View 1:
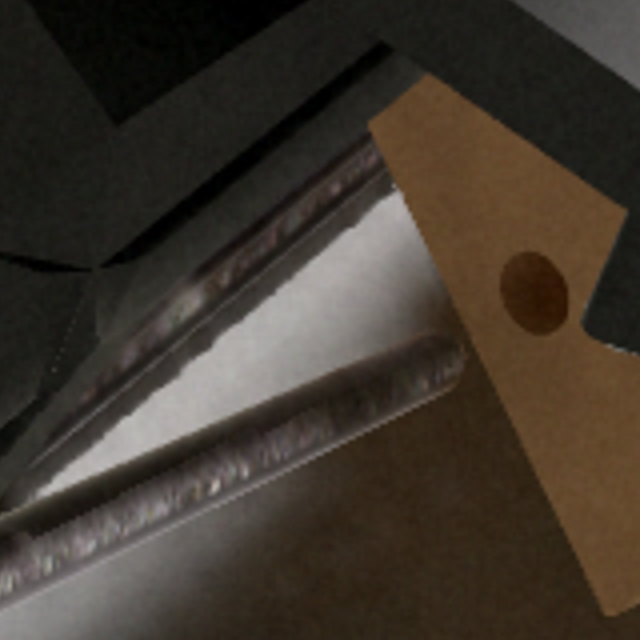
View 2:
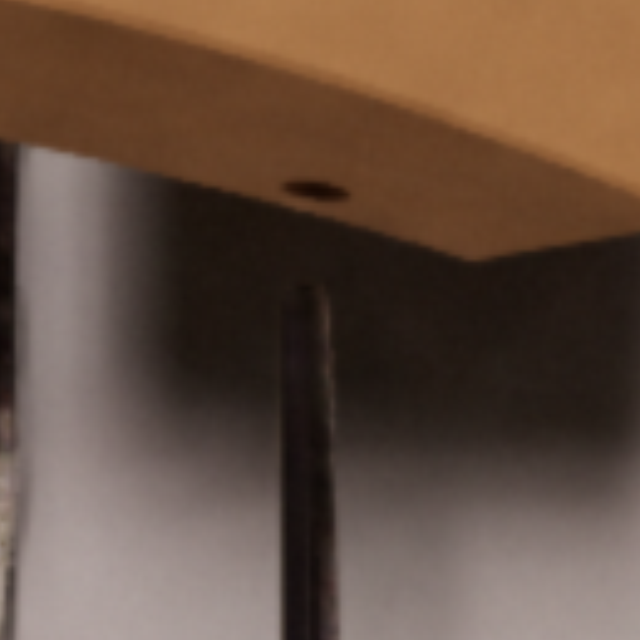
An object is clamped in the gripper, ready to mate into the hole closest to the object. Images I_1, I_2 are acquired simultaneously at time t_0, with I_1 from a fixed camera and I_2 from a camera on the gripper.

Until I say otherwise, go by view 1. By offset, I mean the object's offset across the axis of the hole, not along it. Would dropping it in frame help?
No
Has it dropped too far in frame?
Yes
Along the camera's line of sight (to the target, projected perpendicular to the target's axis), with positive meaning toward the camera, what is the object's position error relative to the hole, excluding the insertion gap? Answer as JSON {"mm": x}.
{"mm": -1.8}
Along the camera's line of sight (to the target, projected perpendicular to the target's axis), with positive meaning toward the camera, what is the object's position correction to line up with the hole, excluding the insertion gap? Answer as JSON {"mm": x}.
{"mm": 1.8}
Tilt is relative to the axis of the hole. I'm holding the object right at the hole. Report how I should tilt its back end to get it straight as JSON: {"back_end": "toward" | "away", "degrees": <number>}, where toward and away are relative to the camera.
{"back_end": "away", "degrees": 17}
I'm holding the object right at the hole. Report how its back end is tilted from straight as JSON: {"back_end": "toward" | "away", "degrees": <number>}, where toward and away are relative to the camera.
{"back_end": "toward", "degrees": 17}
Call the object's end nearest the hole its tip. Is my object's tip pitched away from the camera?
Yes.
